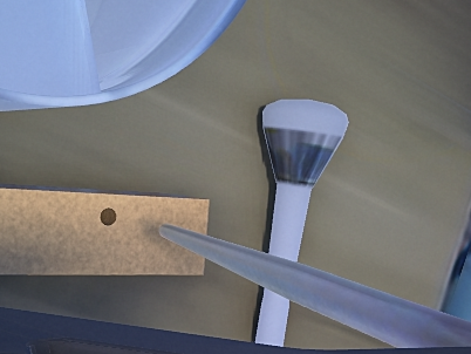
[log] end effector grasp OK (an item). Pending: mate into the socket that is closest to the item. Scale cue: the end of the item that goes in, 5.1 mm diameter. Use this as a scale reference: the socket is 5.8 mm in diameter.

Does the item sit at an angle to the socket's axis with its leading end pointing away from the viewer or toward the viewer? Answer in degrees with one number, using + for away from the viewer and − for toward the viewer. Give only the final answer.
+6
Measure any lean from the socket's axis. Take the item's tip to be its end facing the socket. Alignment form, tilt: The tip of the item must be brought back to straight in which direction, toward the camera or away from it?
The tip must be brought back 6° toward the camera.
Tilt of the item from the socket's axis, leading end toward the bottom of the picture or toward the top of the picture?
Up
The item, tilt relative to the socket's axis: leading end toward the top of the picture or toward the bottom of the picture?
Up
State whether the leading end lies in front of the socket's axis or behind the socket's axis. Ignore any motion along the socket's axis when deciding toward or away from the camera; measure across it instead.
Behind
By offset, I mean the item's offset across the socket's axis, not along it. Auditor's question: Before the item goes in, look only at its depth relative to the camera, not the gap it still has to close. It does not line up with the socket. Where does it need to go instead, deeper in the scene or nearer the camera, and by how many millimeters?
Nearer the camera, 3.1 mm
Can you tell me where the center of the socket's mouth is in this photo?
[108, 216]
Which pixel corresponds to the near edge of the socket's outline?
[100, 215]
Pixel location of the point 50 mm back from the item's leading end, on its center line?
[244, 261]
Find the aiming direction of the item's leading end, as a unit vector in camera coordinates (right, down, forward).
[-0.30, -0.11, 0.95]
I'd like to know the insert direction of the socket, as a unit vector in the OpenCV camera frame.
[-0.42, -0.07, 0.91]
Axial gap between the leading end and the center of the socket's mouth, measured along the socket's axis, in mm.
33.0 mm
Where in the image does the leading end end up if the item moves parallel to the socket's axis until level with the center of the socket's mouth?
[116, 219]
